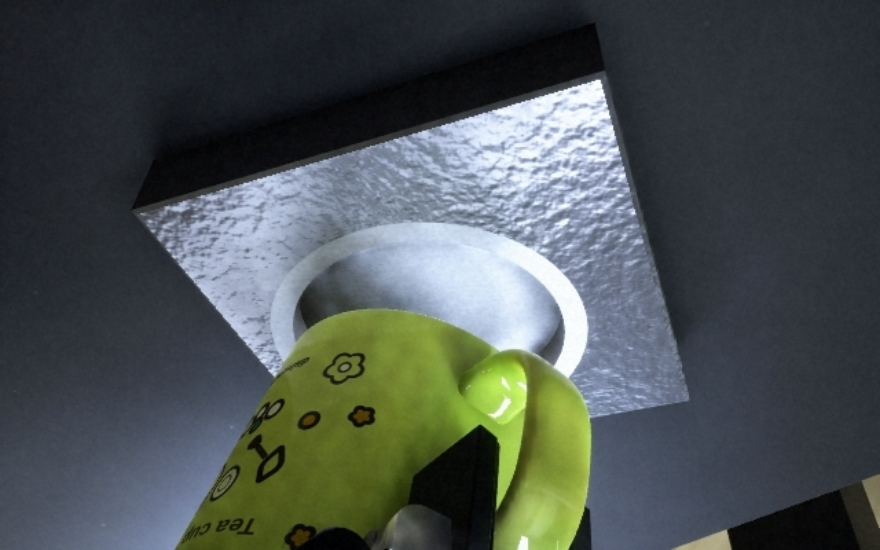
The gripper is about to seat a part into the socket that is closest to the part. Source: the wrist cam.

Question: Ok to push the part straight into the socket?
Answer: Not yet. Tilt the part's rear end 14 degrees to the right and 4 degrees away from the viewer, pivoting on its leading end. Shift the part 3.0 mm to the right and 12.6 mm toward the viewer. Then guide it straight in.
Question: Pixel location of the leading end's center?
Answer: (415, 406)
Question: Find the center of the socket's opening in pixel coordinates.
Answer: (428, 339)
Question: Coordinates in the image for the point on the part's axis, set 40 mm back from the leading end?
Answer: (373, 516)
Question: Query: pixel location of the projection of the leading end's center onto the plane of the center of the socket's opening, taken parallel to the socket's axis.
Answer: (417, 363)
